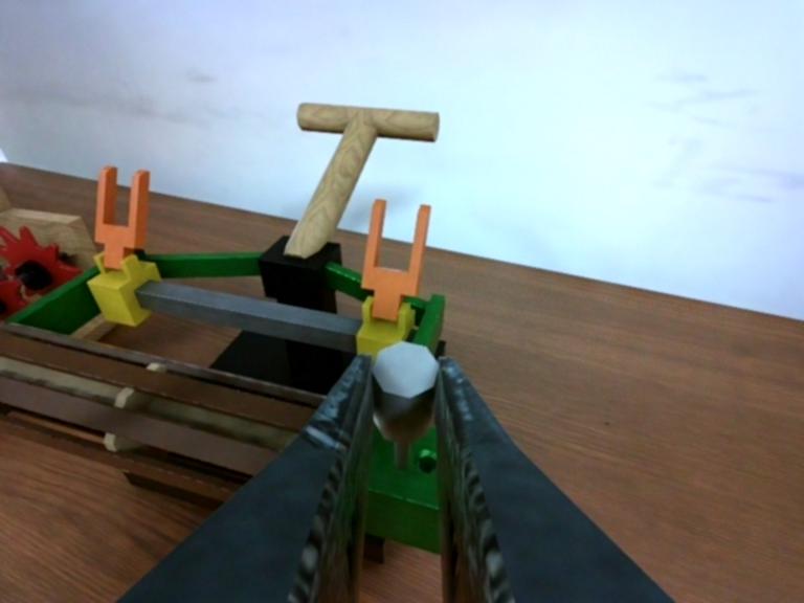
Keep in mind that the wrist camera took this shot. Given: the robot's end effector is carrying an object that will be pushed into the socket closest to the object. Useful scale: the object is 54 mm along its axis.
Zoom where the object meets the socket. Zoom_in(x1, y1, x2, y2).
zoom_in(330, 390, 470, 530)
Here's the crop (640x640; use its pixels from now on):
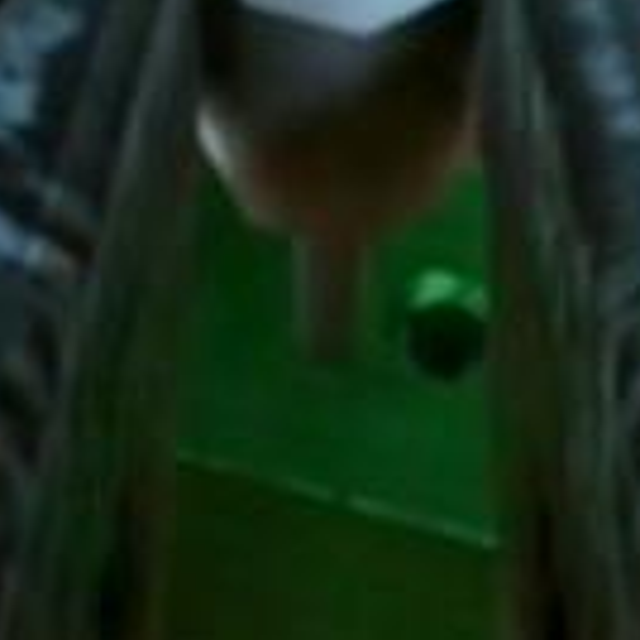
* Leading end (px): (327, 360)
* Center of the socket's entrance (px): (442, 326)
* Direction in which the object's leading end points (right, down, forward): [-0.02, 0.69, 0.72]
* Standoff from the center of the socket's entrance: 1.5 mm
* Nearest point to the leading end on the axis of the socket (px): (443, 313)
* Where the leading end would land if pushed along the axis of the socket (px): (327, 373)

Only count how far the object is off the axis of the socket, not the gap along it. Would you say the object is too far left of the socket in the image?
Yes

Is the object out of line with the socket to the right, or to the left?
left

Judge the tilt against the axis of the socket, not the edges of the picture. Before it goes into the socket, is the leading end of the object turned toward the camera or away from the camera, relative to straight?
away

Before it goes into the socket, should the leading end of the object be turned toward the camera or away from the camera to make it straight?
toward

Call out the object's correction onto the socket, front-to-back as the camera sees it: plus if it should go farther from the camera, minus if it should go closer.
+4.1 mm

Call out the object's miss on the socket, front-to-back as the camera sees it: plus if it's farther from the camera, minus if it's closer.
-4.1 mm

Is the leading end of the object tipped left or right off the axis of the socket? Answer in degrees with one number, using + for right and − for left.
-1.2

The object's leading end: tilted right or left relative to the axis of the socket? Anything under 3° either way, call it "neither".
neither
